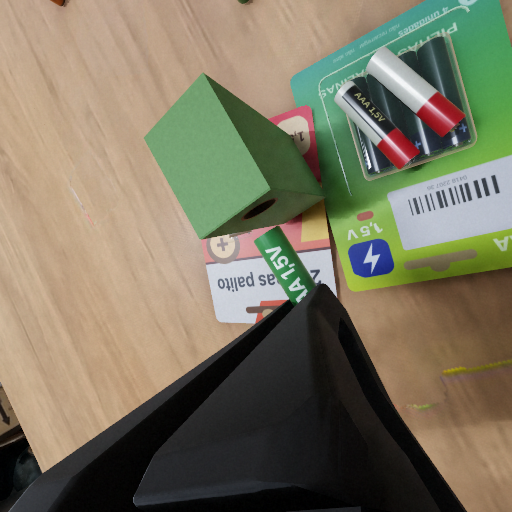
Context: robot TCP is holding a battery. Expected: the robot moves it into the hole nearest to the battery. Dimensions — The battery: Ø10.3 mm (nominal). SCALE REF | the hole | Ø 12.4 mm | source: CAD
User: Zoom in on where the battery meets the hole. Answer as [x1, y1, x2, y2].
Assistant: [210, 170, 350, 310]
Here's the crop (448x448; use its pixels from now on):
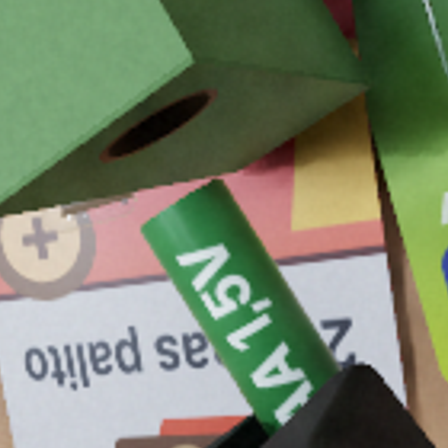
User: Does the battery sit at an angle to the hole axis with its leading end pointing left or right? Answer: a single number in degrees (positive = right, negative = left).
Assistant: -2
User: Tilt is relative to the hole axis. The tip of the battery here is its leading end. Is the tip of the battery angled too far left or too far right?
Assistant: Too far left
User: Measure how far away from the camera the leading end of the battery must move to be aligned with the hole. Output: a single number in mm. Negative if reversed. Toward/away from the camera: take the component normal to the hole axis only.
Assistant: 0
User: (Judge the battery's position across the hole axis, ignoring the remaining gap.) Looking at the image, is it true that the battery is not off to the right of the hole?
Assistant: Yes
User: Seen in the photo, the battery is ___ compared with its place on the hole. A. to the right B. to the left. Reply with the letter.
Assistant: B
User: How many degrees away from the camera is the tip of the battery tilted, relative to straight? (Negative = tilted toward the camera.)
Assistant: -5°
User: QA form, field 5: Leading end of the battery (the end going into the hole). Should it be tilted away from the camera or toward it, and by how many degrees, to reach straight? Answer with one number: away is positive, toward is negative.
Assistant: 5°
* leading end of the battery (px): (178, 201)
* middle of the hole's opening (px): (158, 126)
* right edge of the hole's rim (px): (210, 96)
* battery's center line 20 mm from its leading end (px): (279, 362)
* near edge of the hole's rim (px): (152, 114)
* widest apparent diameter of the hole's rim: 119 px
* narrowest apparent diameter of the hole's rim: 24 px
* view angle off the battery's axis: 88°
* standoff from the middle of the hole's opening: 8 mm
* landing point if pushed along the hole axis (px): (141, 137)
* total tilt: 5°
